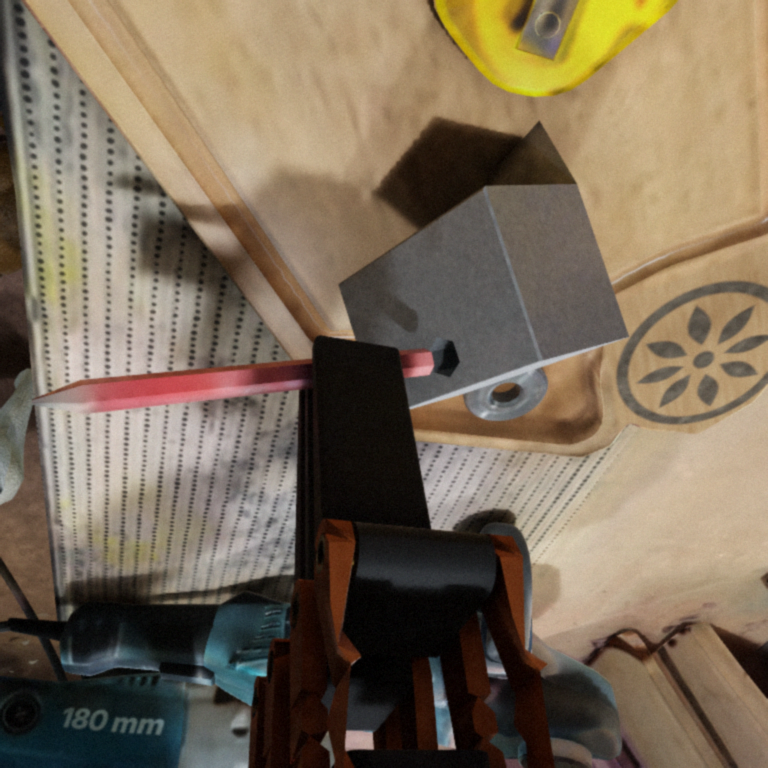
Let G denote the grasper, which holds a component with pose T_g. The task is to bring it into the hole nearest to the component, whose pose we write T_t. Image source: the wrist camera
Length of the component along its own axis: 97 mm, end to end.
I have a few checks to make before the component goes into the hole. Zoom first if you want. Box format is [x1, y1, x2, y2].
[390, 300, 500, 410]
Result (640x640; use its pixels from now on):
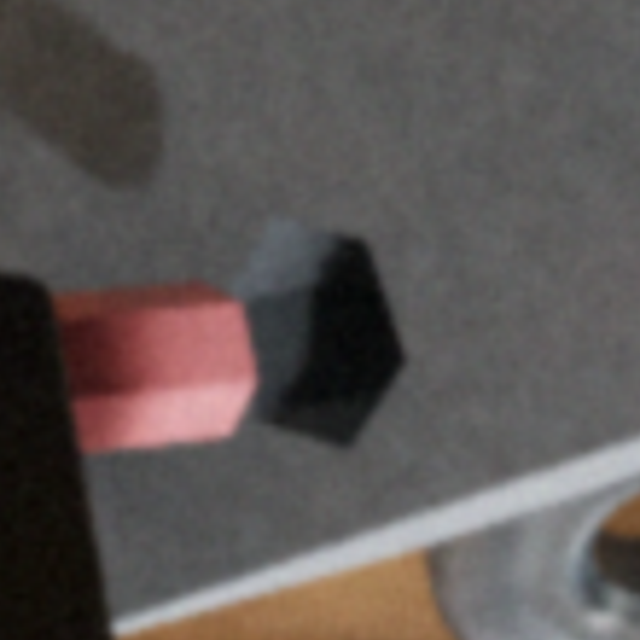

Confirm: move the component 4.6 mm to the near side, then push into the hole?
Not yet. That move goes the wrong way. Tilt the component's tail end 6° toward the bottom of the picture and 10° to the near side, pivoting on its leading end. Move the component 4.6 mm to the far side. Then push it straight in.

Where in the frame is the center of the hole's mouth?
(311, 332)

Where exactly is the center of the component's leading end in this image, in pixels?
(214, 358)

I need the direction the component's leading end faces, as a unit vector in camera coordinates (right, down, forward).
[0.88, -0.10, 0.47]

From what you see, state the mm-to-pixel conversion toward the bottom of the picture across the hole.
20.0

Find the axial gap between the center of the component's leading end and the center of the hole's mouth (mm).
10.9 mm

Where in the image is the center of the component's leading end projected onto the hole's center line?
(151, 370)

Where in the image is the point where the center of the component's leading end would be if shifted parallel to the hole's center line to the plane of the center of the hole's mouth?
(375, 320)

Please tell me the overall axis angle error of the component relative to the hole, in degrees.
12°
